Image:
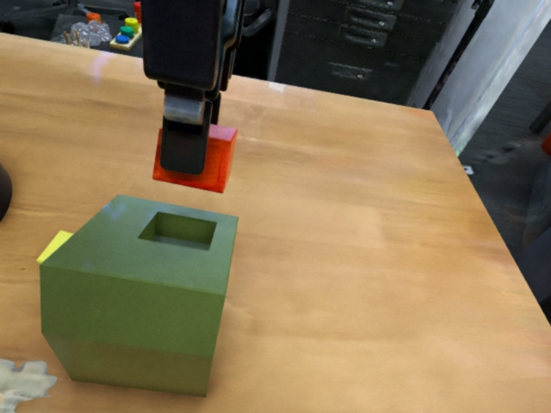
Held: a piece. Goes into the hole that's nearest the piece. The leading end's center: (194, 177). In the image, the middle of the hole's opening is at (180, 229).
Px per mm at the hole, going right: 1.7
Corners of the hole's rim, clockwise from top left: (157, 211), (217, 222), (208, 251), (137, 238)

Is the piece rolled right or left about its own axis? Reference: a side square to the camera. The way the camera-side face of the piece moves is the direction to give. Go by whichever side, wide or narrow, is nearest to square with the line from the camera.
Left
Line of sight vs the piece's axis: 72 degrees

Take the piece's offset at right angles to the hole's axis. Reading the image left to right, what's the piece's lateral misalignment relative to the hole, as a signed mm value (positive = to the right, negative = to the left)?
+3.6 mm

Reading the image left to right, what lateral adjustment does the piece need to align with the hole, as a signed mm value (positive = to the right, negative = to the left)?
-3.6 mm

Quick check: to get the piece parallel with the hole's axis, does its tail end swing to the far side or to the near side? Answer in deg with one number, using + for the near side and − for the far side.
0
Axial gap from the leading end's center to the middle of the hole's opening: 3.42 cm

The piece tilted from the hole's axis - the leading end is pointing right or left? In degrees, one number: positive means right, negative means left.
0
